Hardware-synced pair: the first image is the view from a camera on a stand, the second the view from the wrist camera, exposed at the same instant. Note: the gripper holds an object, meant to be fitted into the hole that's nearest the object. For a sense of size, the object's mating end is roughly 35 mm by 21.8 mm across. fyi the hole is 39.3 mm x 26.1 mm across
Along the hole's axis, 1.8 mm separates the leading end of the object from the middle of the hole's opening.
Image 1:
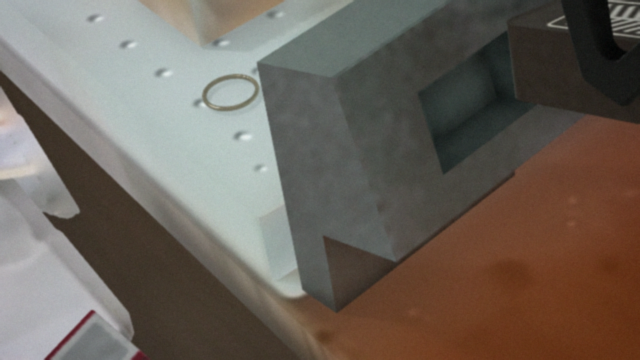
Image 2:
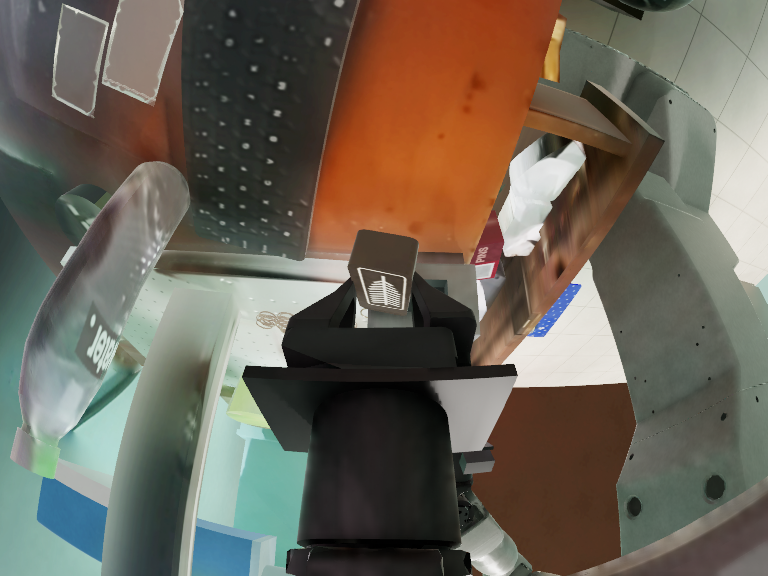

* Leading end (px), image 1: (543, 42)
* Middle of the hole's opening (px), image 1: (479, 99)
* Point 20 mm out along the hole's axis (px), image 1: (532, 109)
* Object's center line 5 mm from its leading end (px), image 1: (557, 44)
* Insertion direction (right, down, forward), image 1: [-0.61, -0.19, 0.77]
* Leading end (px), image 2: (386, 298)
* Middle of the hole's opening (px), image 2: (422, 295)
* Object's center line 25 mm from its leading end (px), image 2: (385, 285)
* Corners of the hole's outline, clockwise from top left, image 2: (396, 278), (447, 279), (448, 312), (395, 311)
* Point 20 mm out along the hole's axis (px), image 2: (424, 285)
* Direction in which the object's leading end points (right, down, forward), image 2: [0.04, 0.37, 0.93]
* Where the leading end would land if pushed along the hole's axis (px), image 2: (386, 299)
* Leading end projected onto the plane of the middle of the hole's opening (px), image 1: (539, 42)
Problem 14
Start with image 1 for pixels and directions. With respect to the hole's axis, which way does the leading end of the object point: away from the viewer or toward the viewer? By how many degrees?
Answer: 1° toward
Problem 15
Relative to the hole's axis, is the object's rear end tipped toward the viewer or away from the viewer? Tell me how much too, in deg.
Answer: 1° away
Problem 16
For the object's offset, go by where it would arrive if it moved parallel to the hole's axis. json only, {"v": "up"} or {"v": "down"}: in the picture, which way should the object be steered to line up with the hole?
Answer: {"v": "down"}
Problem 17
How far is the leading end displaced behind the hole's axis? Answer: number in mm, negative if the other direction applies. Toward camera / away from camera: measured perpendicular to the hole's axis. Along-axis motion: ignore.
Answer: 19.7
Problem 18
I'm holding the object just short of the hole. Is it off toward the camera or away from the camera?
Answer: It's off away from the camera.
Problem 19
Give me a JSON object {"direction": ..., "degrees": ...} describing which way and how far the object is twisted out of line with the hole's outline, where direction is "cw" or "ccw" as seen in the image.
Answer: {"direction": "cw", "degrees": 11}
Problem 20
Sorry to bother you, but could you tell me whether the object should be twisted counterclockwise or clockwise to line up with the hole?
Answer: Counterclockwise
